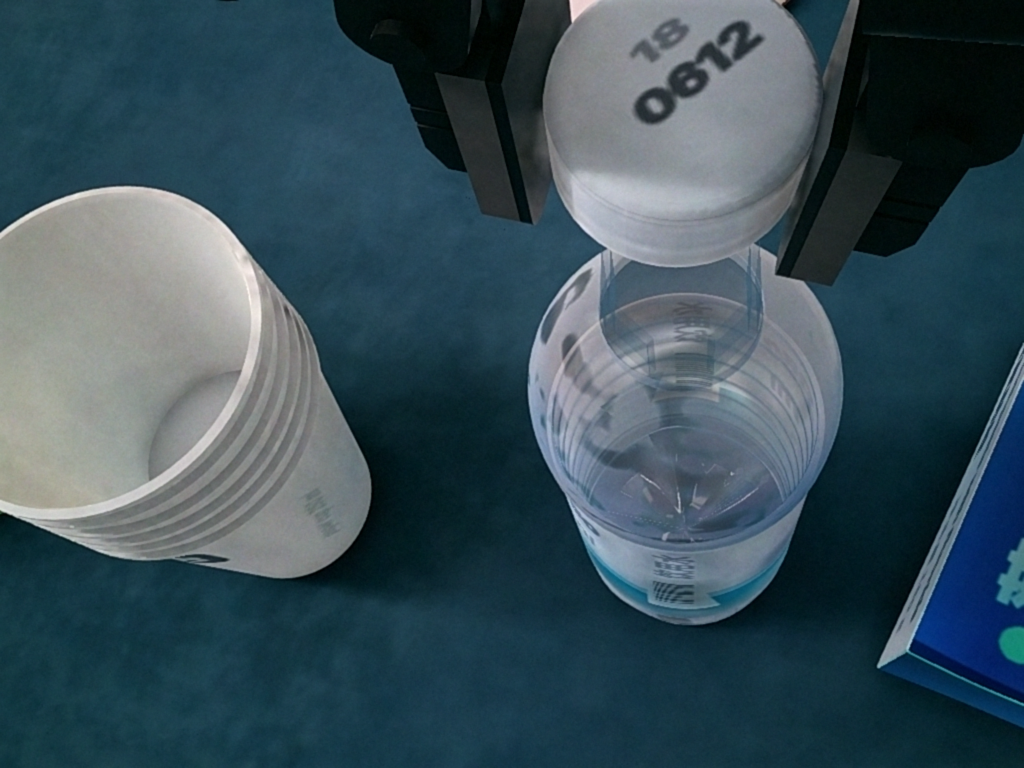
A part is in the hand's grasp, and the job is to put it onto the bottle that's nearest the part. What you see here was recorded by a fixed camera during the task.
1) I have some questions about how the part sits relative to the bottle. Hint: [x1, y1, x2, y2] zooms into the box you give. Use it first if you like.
[420, 0, 910, 490]
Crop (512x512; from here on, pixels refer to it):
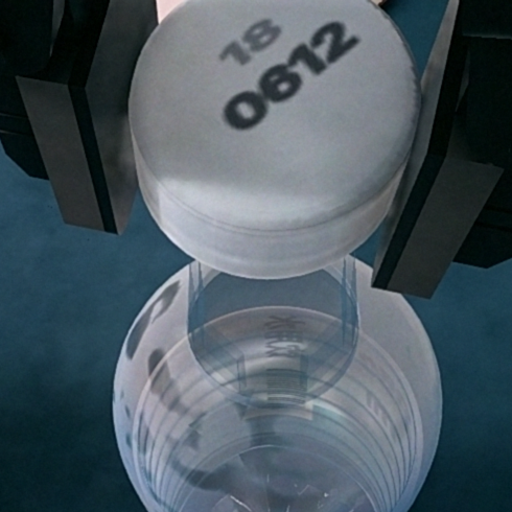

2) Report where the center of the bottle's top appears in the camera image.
[271, 283]

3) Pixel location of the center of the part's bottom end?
[267, 160]

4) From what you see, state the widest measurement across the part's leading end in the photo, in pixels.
262

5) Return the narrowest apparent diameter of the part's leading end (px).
237

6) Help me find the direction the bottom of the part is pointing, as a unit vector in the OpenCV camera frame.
[0.10, 0.25, 0.96]

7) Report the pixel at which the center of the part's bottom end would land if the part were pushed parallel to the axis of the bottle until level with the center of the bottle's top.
[270, 281]

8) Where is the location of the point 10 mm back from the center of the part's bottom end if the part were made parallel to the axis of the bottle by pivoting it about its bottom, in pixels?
[266, 109]

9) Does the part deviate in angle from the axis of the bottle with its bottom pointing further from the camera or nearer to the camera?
further

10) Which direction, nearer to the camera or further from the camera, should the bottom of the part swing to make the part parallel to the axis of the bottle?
nearer

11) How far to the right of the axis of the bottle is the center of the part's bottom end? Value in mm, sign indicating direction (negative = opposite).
-0.1

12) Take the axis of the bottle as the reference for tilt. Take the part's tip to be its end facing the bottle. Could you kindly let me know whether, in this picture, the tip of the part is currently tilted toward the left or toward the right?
The tip is tilted toward the left.

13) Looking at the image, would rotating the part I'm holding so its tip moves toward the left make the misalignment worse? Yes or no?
Yes
